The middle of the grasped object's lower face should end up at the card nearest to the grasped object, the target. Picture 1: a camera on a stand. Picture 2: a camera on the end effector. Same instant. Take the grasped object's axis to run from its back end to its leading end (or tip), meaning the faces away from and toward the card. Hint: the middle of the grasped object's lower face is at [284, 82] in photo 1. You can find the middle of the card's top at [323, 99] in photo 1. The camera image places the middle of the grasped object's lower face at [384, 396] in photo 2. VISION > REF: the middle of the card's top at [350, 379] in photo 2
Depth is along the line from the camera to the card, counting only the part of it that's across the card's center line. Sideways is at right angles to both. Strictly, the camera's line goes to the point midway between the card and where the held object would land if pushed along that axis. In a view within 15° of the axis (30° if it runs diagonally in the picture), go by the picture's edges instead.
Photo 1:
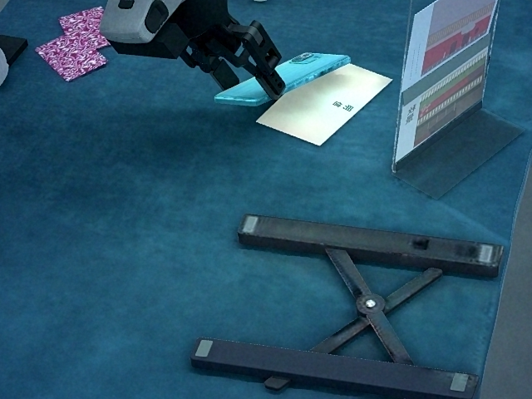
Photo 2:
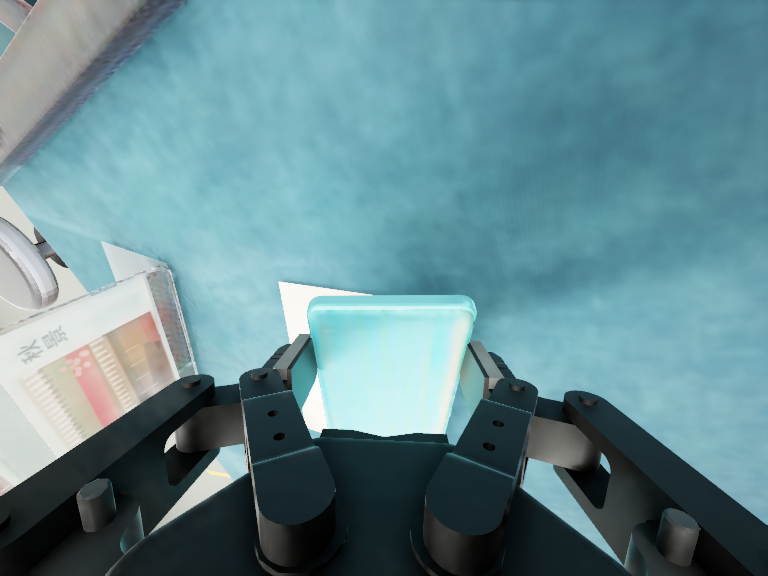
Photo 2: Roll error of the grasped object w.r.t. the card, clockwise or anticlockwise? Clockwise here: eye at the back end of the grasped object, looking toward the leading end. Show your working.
Across its leading end, its midline runs from [319, 394] to [450, 399]
Matched to the card, that would run from [319, 396] to [450, 396]
So it's rolled about 4° clockwise
Final answer: clockwise

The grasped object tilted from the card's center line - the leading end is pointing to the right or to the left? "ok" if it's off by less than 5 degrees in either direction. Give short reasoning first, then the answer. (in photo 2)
Leading end at [384, 396]
10 mm back along its center line: [383, 414]
If it were straight, that would be at [377, 411]
The difference has a component of 6.8 px to the right
At about 1.94 px/mm, that's 6.8 / 1.94 = 3.5 mm
Its back end leans asin(3.5 / 10) = 20° that way, so its leading end points to the left
Final answer: left

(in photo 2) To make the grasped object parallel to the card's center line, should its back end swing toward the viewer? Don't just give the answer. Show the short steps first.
Leading end at [384, 396]
10 mm back along its center line: [383, 414]
If it were straight, that would be at [377, 411]
The difference has a component of 1.1 px away from the viewer
At about 1.18 px/mm, that's 1.1 / 1.18 = 0.9 mm
Its back end leans asin(0.9 / 10) = 5° that way, so its leading end points toward the viewer
Final answer: yes

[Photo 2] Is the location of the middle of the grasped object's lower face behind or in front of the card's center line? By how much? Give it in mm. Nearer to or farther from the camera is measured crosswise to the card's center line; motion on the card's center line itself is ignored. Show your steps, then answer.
Photo 2: leading end at [384, 396], card at [350, 379]
Photo 1: leading end at [284, 82], card at [323, 99]
Let g be the gap along the axis, d the offset away from photo 2's camera, and s the offset to the right in photo 2
s ≈ 22.7 mm
In photo 2 it looks -1.7 mm out along the axis: 0.79 g + 0.61 d - 0.04 s = -1.7
In photo 1 it looks -42.6 mm across the axis (right is positive): 0.86 d - 0.51 s = -42.6
Solving: g = 26.9 mm, d = -36.1 mm
Final answer: in front, 36.1 mm

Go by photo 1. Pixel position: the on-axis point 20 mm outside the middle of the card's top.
[322, 85]

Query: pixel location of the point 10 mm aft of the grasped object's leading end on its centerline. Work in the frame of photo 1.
[282, 73]

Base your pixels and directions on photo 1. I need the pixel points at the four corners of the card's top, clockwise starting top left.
[251, 119], [325, 54], [393, 78], [321, 148]

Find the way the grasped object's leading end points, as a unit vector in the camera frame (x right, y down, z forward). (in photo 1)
[0.18, 0.92, 0.35]

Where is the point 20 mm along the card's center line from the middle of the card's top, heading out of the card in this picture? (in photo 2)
[337, 402]

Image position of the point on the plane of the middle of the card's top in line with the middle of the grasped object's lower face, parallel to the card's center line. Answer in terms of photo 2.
[399, 363]

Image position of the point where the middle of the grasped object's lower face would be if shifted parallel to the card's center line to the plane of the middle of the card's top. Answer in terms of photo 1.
[285, 101]

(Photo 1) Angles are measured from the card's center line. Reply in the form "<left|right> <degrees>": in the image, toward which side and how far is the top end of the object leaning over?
left 5
